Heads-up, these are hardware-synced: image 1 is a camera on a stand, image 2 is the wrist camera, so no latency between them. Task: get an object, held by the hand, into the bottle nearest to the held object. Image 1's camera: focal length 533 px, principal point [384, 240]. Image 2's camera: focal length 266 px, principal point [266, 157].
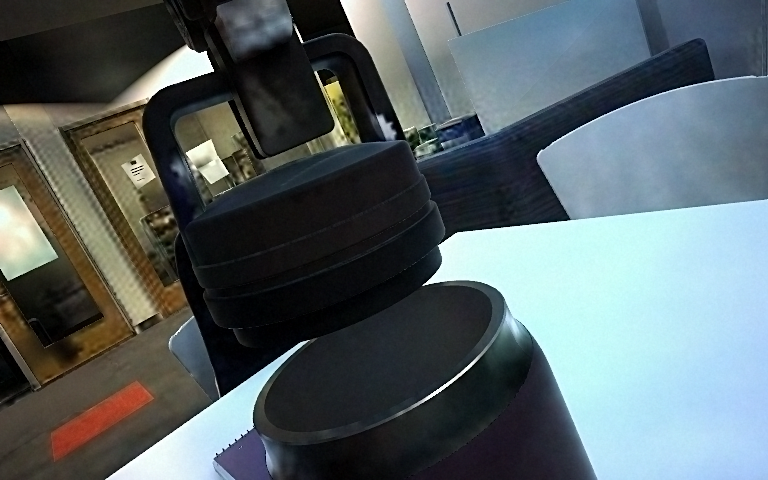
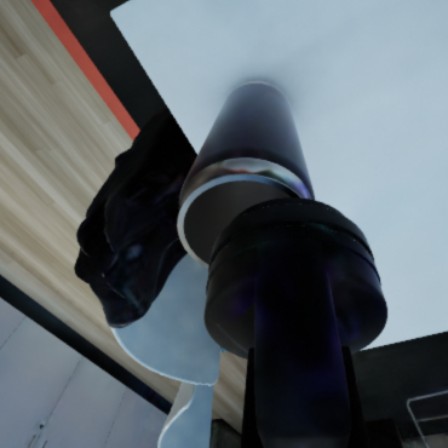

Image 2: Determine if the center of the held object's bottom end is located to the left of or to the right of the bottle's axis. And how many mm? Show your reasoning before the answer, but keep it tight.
Leading end at [288, 248], bottle at [245, 232]
Gap along the axis ≈ 13.3 mm
Pushed straight in, it lands at [287, 230]
Its miss has a component of 41.3 px to the right
Scale that way ≈ 1.76 px/mm
Offset = 41.3 / 1.76 = 23.5 mm
Answer: 23.5 mm right
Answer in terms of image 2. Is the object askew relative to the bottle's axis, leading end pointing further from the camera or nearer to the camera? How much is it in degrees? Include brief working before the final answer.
Leading end at [288, 248]
50 mm back along its center line: [297, 362]
If it were straight, that would be at [298, 356]
The difference has a component of 5.9 px further from the camera
At about 1.51 px/mm, that's 5.9 / 1.51 = 3.9 mm
Its back end leans asin(3.9 / 50) = 4° that way, so its leading end points nearer to the camera
Answer: 4° nearer
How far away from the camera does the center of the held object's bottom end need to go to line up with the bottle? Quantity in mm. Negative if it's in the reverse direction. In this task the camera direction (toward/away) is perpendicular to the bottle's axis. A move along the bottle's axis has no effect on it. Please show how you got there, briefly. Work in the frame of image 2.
Image 2: leading end at [288, 248], bottle at [245, 232]
Image 1: leading end at [339, 291], bottle at [376, 347]
Let g be the gap along the axis, d the offset away from image 2's camera, and s the offset to the right in image 2
s ≈ 23.4 mm
In image 2 it looks 6.2 mm out along the axis: 0.69 g + 0.72 d - 0.08 s = 6.2
In image 1 it looks -2.5 mm across the axis (right is positive): 1.0 d - 0.04 s = -2.5
Solving: g = 13.3 mm, d = -1.6 mm
Answer: 1.6
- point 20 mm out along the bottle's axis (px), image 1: [346, 287]
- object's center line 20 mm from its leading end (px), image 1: [317, 234]
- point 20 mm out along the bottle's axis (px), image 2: [242, 261]
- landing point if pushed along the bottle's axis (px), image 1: [357, 326]
